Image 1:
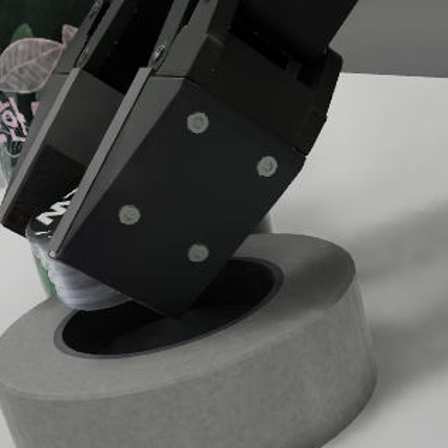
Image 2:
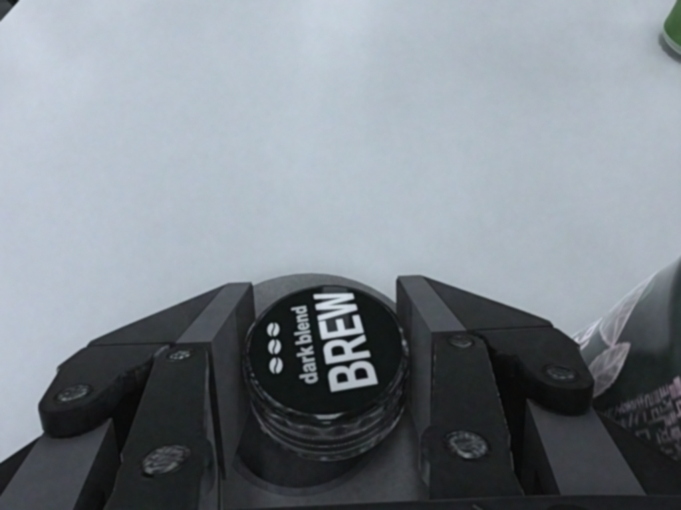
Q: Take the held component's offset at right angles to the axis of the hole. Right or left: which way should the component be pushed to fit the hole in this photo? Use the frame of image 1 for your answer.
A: It should be pushed to the right.
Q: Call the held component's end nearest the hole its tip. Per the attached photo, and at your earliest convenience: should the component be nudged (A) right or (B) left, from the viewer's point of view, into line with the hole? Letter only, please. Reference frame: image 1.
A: A
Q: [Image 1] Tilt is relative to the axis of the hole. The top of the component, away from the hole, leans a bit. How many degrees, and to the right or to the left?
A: 12.5° to the left
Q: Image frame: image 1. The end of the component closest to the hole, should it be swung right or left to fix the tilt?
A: It should be swung left.
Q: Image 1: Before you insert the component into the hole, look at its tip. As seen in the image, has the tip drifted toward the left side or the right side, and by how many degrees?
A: The right side, 12.5 degrees
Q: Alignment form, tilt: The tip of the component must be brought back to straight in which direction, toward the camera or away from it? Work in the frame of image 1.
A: The tip must be brought back 3.1° toward the camera.
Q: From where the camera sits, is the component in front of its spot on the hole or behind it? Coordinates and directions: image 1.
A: behind
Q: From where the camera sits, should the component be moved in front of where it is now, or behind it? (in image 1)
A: in front
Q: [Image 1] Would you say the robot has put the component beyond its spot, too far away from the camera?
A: Yes
